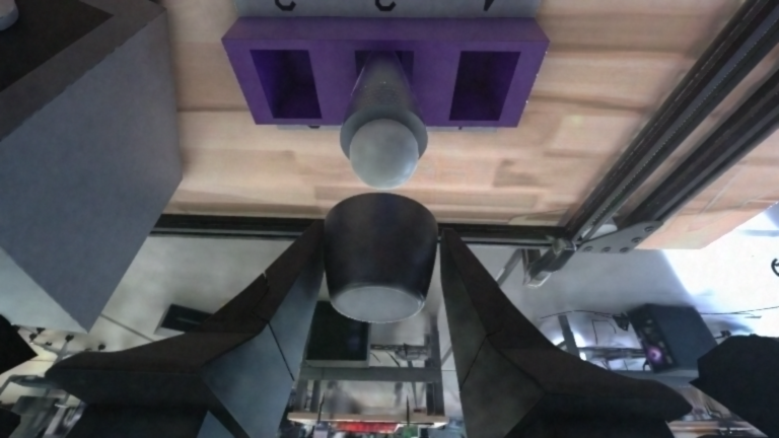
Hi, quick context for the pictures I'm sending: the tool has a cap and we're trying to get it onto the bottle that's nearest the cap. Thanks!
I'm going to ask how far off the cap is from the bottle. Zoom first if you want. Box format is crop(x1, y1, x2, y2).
crop(280, 140, 510, 370)
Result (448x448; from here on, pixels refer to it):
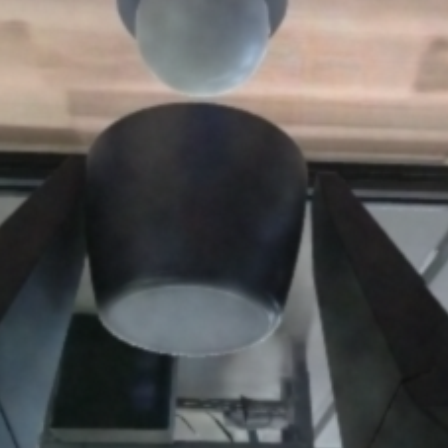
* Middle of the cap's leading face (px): (196, 179)
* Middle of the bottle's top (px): (200, 77)
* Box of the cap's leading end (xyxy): [86, 101, 307, 238]
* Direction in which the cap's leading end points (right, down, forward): [0.03, -0.76, 0.65]
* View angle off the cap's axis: 52°

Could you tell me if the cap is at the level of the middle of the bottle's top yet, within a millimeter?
No
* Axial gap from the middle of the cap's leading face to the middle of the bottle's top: 29 mm
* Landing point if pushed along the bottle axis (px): (201, 77)

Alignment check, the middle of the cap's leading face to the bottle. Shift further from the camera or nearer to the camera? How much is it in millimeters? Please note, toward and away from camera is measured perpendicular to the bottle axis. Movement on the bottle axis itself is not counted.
0 mm

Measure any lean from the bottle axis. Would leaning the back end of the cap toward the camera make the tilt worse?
Yes
